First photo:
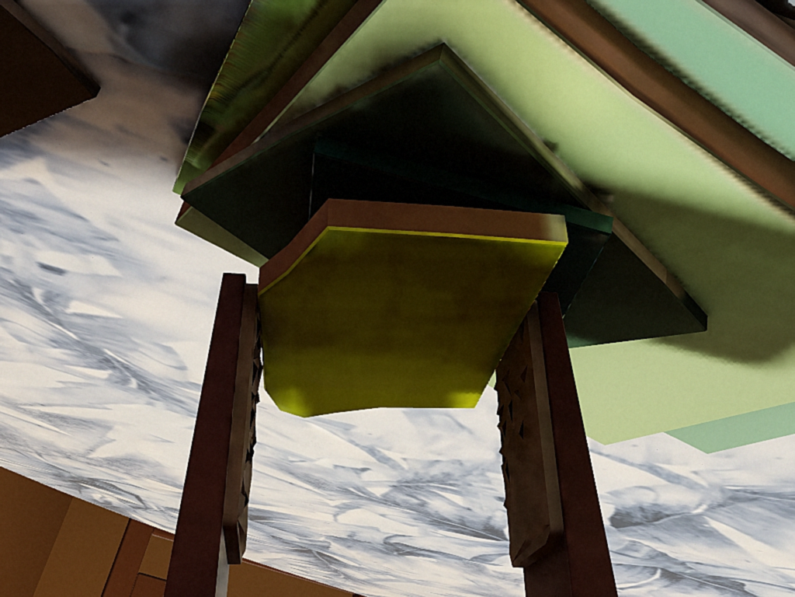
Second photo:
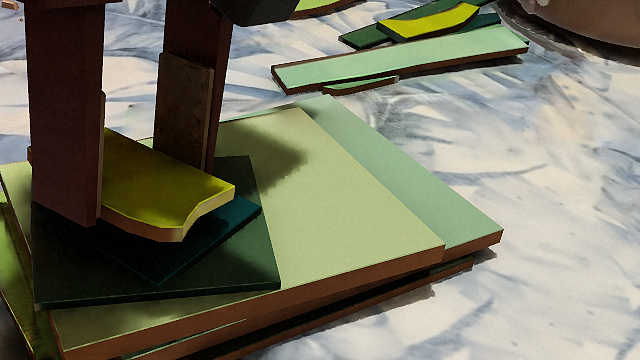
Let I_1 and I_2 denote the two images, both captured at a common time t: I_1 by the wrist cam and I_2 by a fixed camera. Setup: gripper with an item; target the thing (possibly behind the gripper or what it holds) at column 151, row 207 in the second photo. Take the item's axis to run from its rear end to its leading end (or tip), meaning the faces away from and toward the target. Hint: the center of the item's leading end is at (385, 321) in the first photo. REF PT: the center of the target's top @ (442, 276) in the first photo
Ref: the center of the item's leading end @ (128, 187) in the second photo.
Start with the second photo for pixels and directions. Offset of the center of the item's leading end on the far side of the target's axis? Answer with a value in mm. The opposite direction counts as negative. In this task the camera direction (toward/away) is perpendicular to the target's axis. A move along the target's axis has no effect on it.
-4.4

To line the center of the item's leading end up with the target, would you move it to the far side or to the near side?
far side

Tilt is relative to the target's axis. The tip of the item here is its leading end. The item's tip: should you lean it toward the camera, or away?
away

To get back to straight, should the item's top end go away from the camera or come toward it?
Toward

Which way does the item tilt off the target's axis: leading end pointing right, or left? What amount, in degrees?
left, 6.9°
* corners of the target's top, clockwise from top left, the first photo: (309, 152), (633, 235), (535, 366), (303, 306)
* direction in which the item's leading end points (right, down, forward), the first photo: [-0.02, -0.87, 0.50]
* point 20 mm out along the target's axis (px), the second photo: (149, 159)
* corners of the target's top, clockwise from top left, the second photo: (34, 209), (146, 144), (262, 206), (157, 286)
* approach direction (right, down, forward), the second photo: [-0.10, 0.80, 0.60]
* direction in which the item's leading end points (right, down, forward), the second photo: [-0.17, 0.90, 0.39]
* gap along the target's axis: 12.3 mm
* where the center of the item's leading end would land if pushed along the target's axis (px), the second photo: (130, 216)
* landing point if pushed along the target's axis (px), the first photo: (400, 261)
